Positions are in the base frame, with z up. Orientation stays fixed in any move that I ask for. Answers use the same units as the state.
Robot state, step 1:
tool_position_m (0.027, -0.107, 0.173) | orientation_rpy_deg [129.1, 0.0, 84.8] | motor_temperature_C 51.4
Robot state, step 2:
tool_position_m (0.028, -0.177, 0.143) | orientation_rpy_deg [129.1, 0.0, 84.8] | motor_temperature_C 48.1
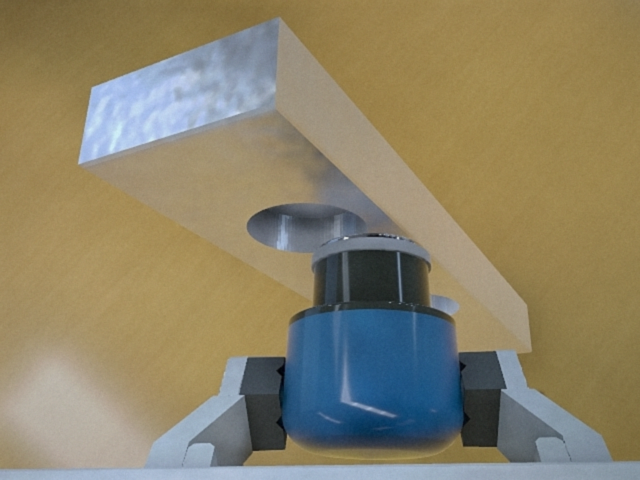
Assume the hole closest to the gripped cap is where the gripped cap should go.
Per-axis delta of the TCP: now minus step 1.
(0.001, -0.070, -0.030)

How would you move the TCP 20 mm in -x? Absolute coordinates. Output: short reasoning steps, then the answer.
Now at (0.028, -0.177, 0.143)
Move by (-0.020, 0.000, 0.000)
x: 0.028 - 0.020 = 0.008
y: -0.177 + 0.000 = -0.177
z: 0.143 + 0.000 = 0.143
So: (0.008, -0.177, 0.143)
